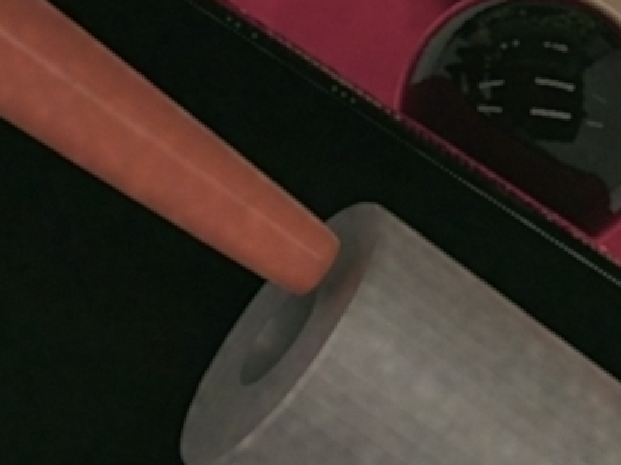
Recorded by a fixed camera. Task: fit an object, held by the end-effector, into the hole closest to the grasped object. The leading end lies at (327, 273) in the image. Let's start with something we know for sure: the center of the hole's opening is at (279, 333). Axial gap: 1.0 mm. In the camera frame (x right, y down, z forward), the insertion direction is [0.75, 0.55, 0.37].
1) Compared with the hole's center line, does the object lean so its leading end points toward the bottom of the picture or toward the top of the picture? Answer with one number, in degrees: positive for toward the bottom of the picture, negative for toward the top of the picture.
-1
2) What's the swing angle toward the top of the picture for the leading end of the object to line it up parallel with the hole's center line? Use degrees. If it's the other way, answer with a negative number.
-1
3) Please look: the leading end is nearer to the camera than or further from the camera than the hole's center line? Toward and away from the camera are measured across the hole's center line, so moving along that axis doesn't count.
Nearer
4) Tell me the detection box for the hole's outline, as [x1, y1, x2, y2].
[240, 282, 318, 386]
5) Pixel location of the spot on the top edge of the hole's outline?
(316, 282)
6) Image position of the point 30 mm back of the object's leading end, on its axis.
(49, 76)
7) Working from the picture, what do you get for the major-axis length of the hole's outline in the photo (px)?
126 px
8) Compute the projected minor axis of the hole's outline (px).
33 px
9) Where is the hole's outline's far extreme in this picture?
(266, 323)
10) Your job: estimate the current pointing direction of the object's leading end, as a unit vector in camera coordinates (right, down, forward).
[0.76, 0.54, 0.36]
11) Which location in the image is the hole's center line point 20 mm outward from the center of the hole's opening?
(99, 205)
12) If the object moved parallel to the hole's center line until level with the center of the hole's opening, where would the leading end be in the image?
(335, 279)
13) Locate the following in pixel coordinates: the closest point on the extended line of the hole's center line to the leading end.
(270, 327)
